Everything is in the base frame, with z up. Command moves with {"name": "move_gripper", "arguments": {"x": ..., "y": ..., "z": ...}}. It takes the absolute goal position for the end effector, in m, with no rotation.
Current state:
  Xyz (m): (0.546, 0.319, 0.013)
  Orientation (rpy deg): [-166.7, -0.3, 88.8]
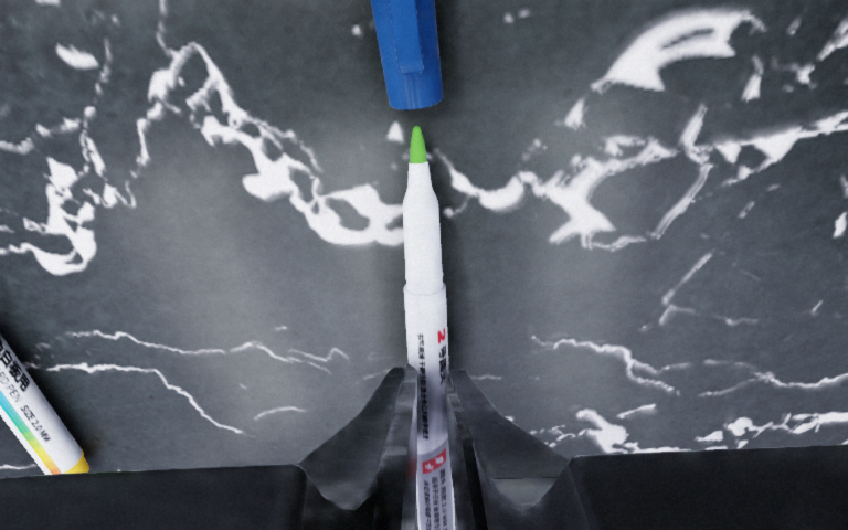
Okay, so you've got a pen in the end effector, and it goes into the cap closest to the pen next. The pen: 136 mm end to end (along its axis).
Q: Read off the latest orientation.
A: [-166.7, -0.3, 88.8]

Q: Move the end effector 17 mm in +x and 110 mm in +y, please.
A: {"name": "move_gripper", "arguments": {"x": 0.563, "y": 0.429, "z": 0.013}}
